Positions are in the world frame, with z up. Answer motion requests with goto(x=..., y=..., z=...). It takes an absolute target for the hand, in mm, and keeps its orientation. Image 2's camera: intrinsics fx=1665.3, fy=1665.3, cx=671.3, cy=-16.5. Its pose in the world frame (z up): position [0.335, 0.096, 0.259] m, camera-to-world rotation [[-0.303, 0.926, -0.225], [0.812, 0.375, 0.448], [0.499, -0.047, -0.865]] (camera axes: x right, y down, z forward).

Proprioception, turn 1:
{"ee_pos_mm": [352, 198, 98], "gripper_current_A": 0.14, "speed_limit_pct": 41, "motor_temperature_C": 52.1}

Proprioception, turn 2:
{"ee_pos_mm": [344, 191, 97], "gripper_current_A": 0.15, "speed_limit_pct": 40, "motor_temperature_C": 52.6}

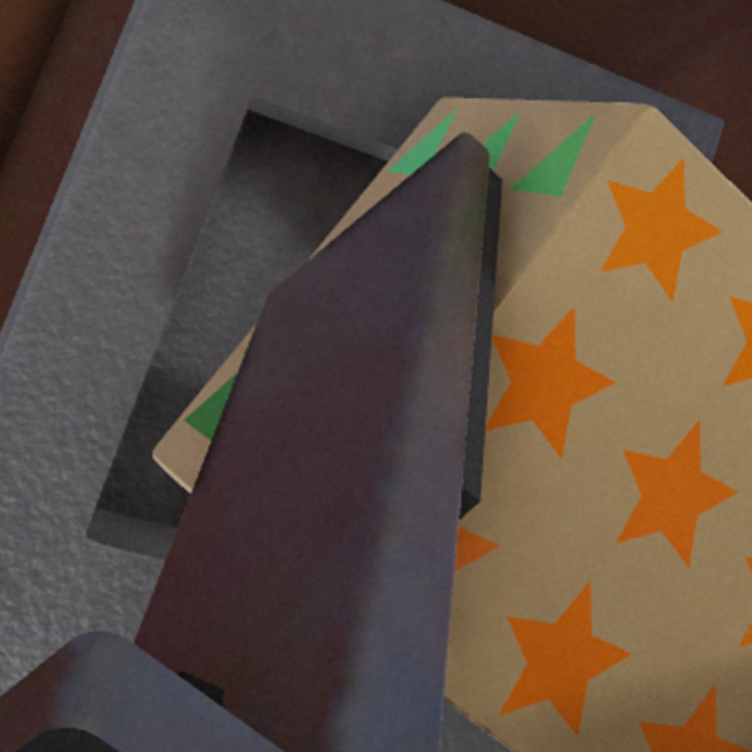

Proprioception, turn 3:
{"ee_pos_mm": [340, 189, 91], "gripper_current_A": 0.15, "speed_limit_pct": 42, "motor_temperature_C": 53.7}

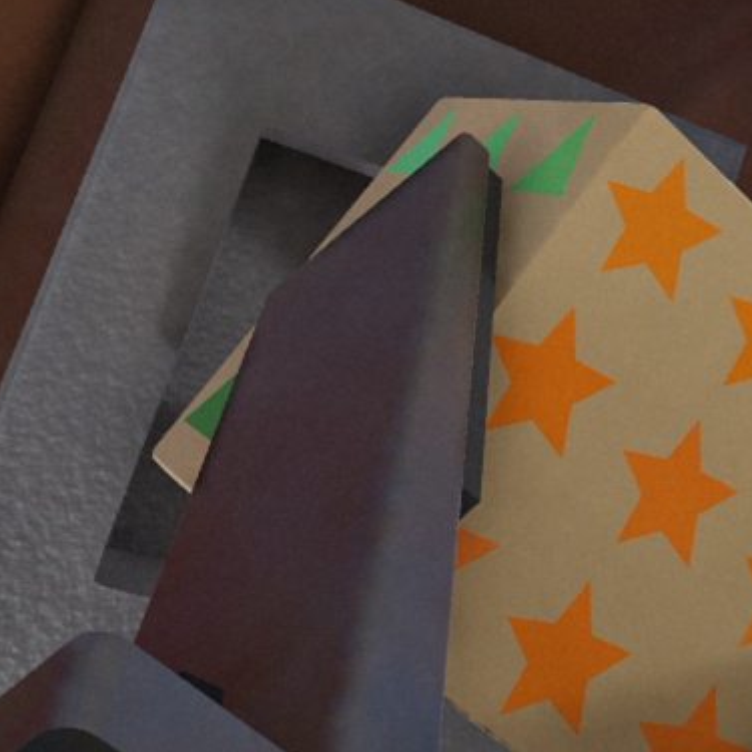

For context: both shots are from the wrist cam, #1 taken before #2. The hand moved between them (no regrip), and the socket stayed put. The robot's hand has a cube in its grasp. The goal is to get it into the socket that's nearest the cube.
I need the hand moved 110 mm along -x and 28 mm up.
goto(x=230, y=189, z=119)
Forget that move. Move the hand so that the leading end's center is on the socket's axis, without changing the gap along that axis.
goto(x=344, y=186, z=91)
